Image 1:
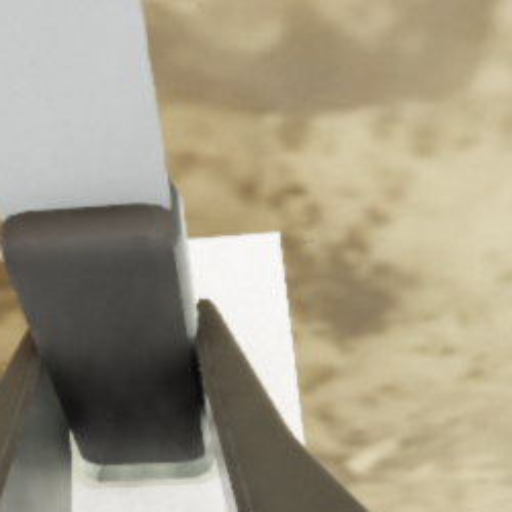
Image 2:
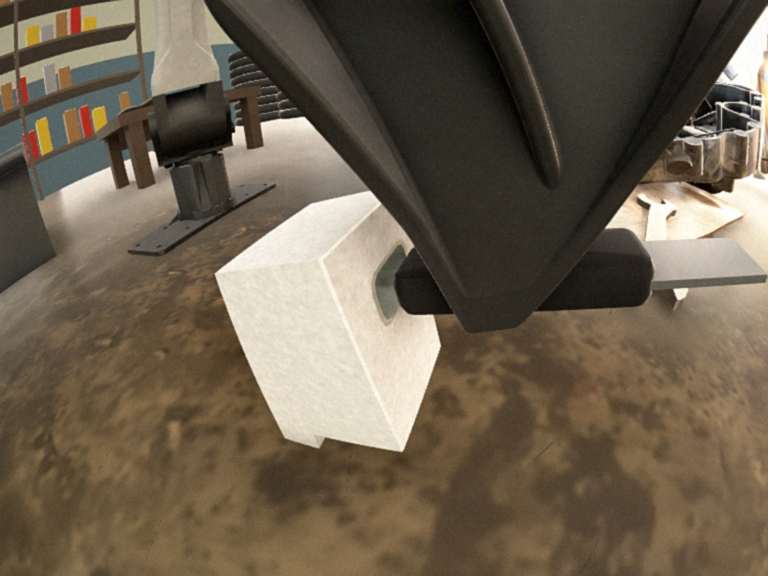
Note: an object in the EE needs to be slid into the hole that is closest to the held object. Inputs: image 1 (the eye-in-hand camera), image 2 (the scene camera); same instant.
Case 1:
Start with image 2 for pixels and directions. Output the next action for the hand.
It's lined up and straight, so push it straight in.

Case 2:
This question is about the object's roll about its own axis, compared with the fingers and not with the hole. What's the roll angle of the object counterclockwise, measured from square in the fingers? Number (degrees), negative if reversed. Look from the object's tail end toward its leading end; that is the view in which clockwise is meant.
-6

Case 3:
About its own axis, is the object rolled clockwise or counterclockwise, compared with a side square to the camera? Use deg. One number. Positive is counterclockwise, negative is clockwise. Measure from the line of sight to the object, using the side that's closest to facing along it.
29

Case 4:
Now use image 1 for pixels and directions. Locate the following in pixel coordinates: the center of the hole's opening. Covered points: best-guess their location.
(147, 443)

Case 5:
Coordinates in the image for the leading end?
(146, 438)

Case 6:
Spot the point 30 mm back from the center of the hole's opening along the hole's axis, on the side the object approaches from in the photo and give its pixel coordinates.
(119, 340)

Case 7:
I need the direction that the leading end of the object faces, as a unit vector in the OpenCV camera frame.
[0.14, 0.61, 0.78]

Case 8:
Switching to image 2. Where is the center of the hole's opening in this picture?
(394, 279)

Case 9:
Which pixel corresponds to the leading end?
(405, 277)

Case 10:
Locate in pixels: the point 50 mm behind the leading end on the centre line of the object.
(619, 264)

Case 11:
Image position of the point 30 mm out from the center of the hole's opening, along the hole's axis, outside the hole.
(519, 272)

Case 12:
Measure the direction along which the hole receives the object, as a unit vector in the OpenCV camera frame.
[-0.90, 0.05, 0.44]

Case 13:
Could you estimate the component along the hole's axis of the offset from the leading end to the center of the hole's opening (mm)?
2.9 mm

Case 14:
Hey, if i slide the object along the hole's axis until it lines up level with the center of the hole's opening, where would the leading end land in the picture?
(393, 278)

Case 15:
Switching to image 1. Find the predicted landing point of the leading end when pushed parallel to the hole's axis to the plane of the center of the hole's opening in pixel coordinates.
(148, 446)
